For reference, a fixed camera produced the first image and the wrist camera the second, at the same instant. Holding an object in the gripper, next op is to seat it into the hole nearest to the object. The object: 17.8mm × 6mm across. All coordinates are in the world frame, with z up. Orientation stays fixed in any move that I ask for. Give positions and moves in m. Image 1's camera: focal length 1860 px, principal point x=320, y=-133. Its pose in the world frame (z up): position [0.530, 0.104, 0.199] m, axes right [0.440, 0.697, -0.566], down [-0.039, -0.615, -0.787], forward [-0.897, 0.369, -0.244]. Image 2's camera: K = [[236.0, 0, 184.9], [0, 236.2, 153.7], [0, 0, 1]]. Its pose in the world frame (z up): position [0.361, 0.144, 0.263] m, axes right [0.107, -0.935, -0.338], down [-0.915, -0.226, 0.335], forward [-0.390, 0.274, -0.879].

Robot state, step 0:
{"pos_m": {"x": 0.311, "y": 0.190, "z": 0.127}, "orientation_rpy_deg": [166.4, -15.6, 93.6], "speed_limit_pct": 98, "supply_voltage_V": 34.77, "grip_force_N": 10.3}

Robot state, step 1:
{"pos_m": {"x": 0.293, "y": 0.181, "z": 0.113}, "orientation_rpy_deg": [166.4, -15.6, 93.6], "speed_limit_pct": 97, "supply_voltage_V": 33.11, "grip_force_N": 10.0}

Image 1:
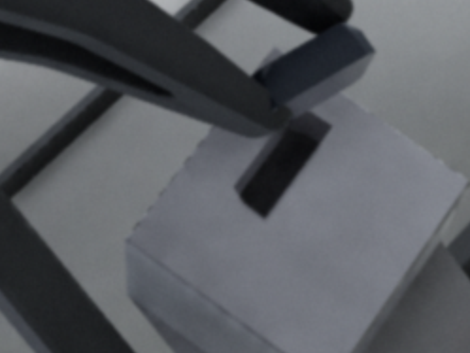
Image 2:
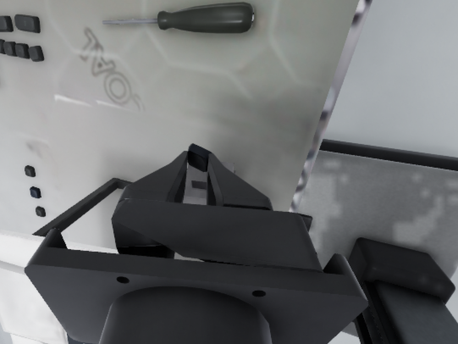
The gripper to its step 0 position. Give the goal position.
{"x": 0.311, "y": 0.190, "z": 0.127}
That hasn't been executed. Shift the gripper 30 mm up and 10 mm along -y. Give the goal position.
{"x": 0.293, "y": 0.171, "z": 0.143}
